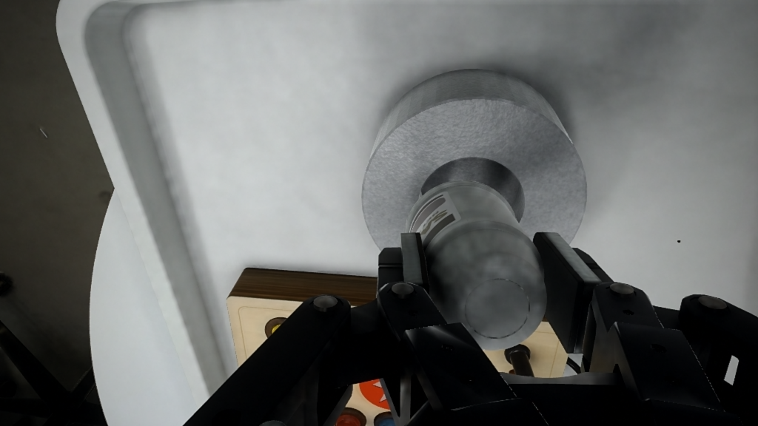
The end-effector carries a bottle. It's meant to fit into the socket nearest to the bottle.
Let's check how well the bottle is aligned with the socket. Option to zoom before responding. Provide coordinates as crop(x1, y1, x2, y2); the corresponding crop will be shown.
crop(300, 40, 680, 420)
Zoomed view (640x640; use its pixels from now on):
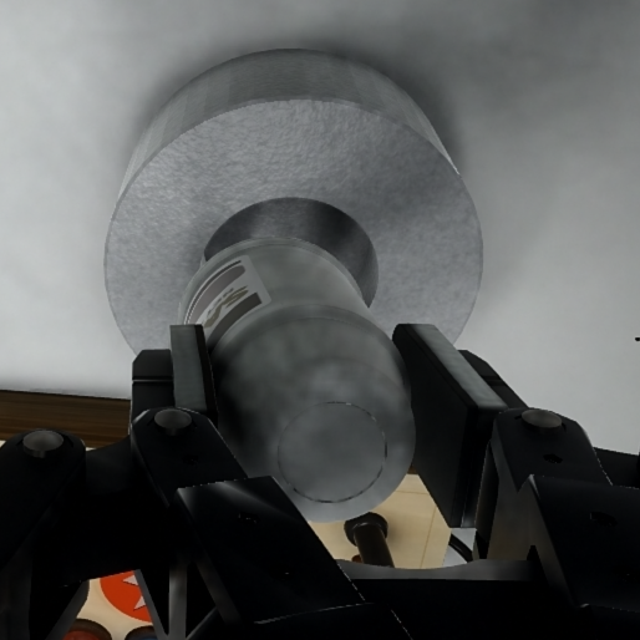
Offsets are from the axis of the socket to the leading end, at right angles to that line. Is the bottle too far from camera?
No
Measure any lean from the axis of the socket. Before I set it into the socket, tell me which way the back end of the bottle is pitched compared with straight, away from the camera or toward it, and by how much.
Toward the camera by 15°
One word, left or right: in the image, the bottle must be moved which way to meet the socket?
right
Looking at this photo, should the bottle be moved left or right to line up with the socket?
It should be moved right.
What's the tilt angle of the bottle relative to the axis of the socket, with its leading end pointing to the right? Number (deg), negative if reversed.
-8
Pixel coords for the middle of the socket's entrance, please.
[287, 278]
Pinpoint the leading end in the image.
[270, 328]
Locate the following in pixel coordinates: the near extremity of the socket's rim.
[283, 197]
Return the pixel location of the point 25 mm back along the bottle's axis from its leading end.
[288, 362]
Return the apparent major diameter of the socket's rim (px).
179
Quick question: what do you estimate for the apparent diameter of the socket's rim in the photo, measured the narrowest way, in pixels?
154
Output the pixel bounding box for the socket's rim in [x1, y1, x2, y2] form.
[199, 197, 378, 352]
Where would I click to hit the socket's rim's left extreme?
[199, 283]
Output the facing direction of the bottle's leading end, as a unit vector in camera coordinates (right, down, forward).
[0.01, -0.24, 0.97]
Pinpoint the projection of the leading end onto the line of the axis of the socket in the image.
[291, 333]
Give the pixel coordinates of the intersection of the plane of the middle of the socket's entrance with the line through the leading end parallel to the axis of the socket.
[268, 274]
